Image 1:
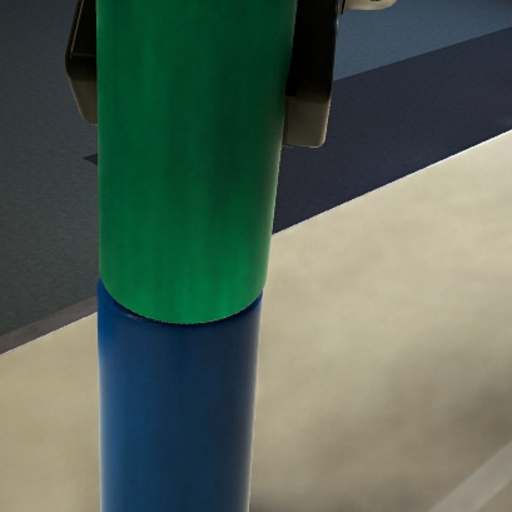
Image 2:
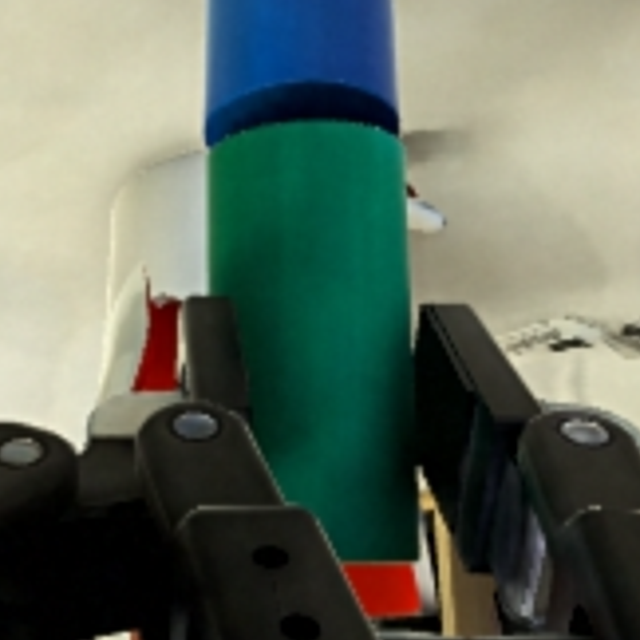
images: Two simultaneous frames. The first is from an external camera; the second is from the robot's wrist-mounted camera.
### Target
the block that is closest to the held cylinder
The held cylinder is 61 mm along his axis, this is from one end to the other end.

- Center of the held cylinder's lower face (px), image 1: [184, 270]
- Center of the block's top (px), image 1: [181, 283]
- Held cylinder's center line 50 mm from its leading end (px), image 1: [197, 14]
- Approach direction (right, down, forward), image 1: [-0.10, 0.88, 0.46]
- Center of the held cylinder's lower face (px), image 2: [304, 154]
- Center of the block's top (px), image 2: [300, 136]
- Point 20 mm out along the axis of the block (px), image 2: [302, 255]
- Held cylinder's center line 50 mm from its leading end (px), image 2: [312, 486]
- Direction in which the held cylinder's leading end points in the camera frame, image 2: [0.00, -0.98, 0.18]
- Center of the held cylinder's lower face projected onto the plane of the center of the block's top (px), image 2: [303, 138]
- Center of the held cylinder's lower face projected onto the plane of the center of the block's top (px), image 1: [183, 284]
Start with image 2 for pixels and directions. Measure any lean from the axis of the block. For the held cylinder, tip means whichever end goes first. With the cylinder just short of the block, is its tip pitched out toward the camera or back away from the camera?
Out toward the camera
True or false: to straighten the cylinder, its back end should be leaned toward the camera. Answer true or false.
true
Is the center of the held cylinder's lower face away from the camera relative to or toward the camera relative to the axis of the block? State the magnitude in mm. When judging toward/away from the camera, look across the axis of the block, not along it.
Away, 0.5 mm
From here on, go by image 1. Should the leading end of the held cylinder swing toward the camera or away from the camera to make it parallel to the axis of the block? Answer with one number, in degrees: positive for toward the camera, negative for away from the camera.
10.7
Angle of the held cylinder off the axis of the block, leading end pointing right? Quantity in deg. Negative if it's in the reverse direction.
-1.0
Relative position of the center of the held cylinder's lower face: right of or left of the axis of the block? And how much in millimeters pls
Right, 0.5 mm
